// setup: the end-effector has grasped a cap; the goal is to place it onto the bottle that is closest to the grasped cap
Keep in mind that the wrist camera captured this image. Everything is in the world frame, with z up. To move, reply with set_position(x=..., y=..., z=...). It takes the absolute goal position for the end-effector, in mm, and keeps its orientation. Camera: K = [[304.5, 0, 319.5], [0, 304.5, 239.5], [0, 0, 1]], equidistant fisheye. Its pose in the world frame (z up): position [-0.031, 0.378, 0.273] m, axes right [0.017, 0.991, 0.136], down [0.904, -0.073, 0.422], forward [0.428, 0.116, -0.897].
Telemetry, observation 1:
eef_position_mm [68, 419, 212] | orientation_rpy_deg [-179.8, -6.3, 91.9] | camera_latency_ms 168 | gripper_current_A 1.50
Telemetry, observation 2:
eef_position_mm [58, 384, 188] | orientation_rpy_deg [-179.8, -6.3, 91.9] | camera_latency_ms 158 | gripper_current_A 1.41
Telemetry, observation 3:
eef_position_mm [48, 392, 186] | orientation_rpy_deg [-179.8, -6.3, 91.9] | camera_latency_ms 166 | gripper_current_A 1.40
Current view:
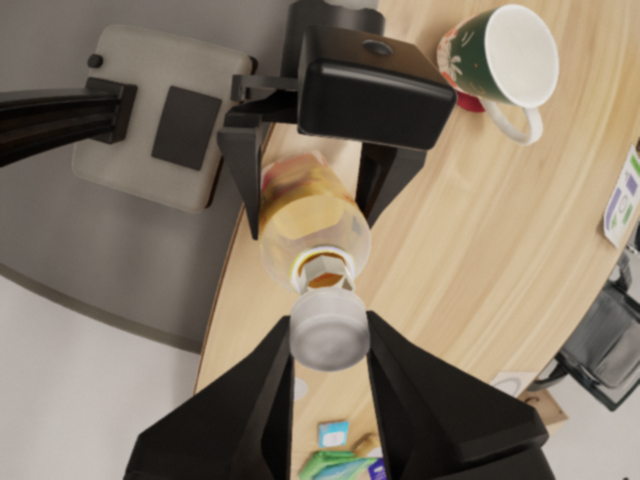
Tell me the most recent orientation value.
[-179.8, -6.3, 91.9]

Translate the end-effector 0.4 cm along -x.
set_position(x=44, y=392, z=186)
